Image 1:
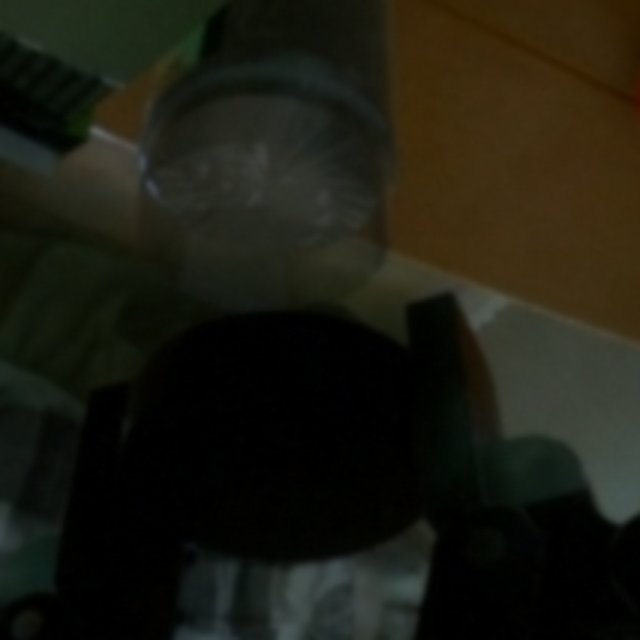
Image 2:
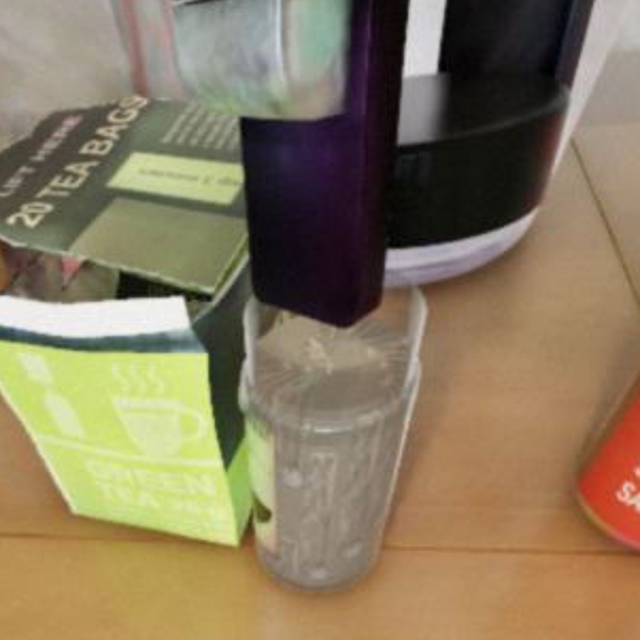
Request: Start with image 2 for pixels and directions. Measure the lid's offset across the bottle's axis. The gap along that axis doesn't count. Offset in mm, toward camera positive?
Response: 7.0 mm
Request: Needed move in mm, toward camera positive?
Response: -7.0 mm
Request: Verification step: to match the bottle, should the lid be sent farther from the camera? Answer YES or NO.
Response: YES
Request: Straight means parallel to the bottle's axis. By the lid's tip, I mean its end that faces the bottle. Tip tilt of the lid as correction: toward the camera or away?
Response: As correction, the tip should be tilted 8.0° away from the camera.
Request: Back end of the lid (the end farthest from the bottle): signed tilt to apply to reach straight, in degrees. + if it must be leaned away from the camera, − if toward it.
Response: -8.0°
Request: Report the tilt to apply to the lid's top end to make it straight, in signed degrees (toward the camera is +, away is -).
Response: +8.0°
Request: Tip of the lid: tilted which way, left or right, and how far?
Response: 2.7° to the right
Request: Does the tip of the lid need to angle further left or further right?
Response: Further left
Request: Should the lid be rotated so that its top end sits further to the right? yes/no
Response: yes
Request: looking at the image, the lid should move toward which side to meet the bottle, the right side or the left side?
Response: the left side
